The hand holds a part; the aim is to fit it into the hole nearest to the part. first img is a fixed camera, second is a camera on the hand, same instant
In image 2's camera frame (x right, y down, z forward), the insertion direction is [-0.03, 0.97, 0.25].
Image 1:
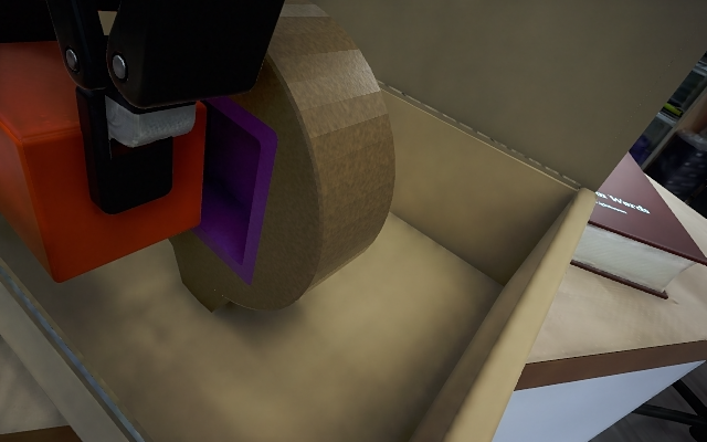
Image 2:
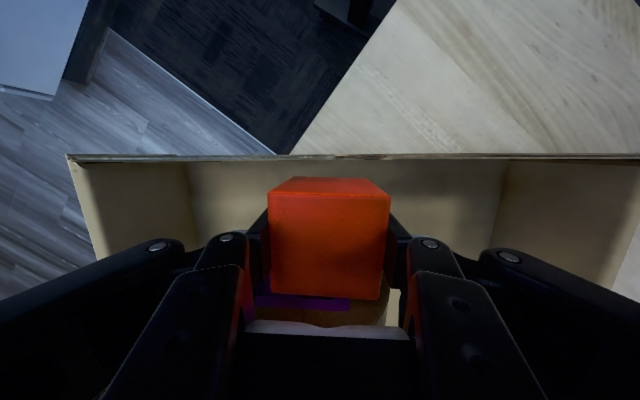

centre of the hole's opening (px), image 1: (201, 170)
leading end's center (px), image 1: (163, 135)
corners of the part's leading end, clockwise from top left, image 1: (119, 36), (209, 105), (202, 226), (130, 157)
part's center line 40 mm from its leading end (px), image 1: (40, 165)
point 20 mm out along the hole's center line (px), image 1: (148, 187)
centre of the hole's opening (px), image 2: (290, 263)
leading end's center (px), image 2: (325, 266)
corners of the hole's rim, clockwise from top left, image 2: (263, 241), (333, 244), (336, 300), (223, 293)
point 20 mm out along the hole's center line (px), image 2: (290, 234)
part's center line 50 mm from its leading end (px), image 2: (329, 184)
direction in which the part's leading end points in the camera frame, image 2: [-0.03, 0.97, 0.24]
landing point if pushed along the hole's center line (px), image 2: (325, 268)
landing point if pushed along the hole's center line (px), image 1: (166, 134)

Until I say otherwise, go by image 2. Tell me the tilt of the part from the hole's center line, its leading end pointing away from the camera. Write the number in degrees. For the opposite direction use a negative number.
-0.6

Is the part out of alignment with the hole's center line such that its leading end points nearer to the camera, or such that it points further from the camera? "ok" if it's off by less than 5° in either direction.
ok

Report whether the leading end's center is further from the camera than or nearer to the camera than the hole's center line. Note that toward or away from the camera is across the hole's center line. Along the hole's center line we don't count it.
nearer

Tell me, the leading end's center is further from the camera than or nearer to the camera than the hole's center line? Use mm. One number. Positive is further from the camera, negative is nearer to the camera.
-4.9

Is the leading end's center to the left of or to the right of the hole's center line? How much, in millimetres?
right, 21.4 mm

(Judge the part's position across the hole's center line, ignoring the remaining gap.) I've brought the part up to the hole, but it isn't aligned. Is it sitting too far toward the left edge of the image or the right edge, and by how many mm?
The right edge, 21.4 mm

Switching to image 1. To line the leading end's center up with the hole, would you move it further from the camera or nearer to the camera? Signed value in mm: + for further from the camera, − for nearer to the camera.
-15.4

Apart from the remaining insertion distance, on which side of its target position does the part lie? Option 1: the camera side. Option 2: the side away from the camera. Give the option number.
2
